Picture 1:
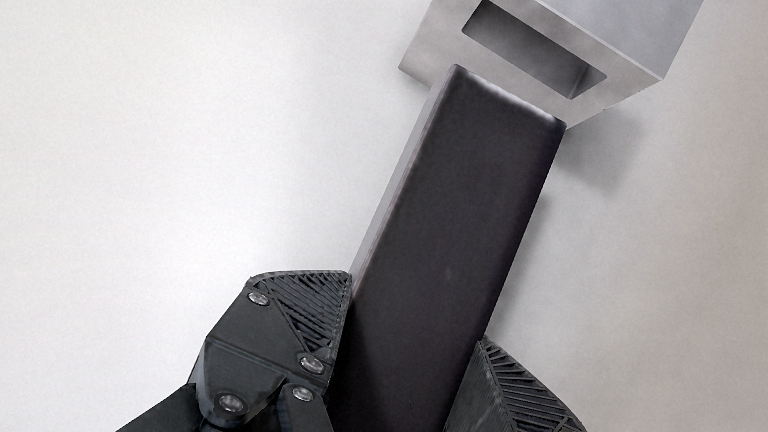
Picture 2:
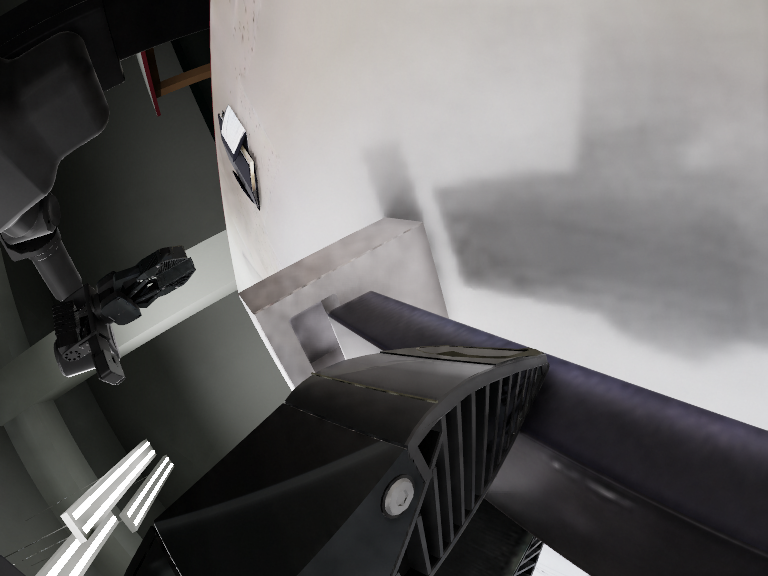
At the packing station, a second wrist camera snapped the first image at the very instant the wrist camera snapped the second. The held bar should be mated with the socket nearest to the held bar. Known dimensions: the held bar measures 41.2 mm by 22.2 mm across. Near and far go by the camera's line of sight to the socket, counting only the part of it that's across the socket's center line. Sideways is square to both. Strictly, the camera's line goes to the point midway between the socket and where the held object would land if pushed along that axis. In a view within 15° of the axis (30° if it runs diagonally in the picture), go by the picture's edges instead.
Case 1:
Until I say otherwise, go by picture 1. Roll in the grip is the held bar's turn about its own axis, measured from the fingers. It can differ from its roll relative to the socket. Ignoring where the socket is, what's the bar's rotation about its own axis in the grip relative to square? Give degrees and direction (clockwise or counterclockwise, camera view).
5° clockwise

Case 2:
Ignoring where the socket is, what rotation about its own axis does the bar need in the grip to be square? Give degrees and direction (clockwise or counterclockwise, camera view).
5° counterclockwise

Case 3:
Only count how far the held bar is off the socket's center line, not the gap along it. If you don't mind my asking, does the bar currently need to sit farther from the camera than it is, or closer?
closer

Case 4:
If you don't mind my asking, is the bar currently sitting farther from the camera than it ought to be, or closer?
farther

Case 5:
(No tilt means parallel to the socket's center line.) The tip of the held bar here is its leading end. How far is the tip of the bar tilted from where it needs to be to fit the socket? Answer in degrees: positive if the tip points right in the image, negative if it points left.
-6°

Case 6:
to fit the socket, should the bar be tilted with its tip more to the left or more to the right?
right

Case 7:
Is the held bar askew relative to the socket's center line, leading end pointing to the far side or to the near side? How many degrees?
1 degree to the far side

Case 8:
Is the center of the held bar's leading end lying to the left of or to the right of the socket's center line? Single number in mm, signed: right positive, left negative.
-1.2

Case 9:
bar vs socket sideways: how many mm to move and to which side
1.2 mm, right

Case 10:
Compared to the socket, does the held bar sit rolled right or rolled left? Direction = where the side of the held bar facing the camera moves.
Right

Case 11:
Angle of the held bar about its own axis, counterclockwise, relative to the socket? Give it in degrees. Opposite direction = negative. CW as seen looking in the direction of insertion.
-3
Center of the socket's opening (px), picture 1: (530, 52)
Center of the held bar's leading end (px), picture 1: (498, 102)
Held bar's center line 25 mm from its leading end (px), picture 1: (469, 170)
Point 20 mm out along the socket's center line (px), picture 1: (500, 106)
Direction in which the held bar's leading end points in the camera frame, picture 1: [0.40, -0.90, 0.17]
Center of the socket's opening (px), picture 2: (330, 345)
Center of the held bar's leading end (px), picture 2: (364, 342)
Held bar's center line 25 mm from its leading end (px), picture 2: (393, 361)
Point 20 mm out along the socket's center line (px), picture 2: (350, 362)
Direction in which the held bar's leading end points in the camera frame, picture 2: [-0.48, -0.16, 0.86]
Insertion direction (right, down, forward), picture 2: [-0.53, -0.22, 0.82]
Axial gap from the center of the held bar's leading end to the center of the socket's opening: 14.3 mm
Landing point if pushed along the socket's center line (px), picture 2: (349, 331)
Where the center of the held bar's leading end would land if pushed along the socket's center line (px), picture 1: (518, 66)

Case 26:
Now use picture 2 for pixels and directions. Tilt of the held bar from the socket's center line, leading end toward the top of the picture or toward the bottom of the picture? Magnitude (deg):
1 degree down

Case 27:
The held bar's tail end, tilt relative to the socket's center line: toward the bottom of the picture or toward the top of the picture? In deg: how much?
1 degree up

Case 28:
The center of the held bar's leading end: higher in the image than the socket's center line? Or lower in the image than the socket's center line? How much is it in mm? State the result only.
10.5 mm higher

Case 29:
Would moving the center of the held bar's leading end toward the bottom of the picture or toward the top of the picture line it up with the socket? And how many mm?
10.5 mm down

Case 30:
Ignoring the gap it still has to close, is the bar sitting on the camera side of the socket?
No

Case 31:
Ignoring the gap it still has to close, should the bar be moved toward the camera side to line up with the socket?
Yes
